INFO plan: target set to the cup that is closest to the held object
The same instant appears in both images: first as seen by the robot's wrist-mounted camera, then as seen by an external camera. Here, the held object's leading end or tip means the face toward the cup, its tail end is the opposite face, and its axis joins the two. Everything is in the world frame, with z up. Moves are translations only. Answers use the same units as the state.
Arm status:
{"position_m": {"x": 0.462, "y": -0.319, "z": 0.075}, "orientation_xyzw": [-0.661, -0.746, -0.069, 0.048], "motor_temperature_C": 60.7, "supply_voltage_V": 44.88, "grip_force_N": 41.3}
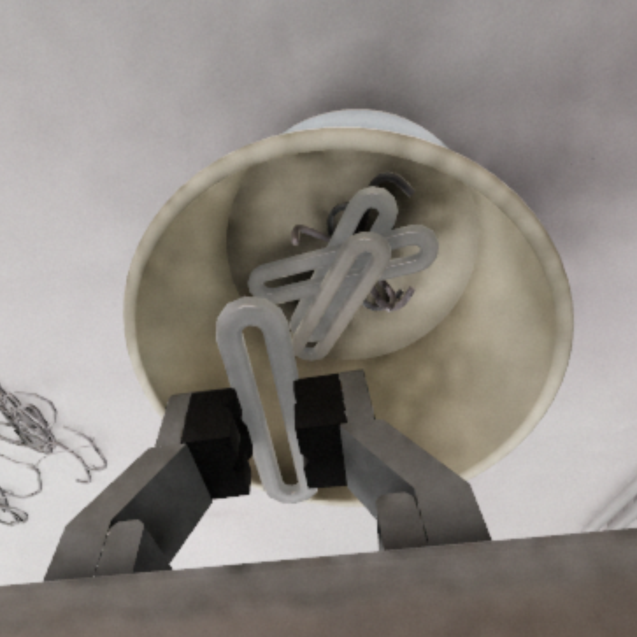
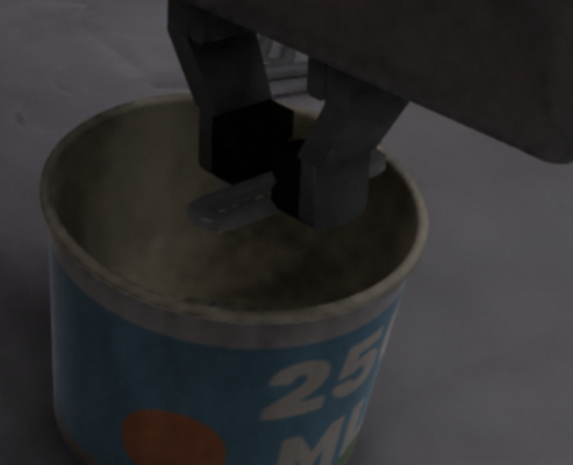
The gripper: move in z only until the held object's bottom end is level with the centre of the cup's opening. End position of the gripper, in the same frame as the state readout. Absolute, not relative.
{"x": 0.462, "y": -0.319, "z": 0.069}

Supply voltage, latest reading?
44.88 V
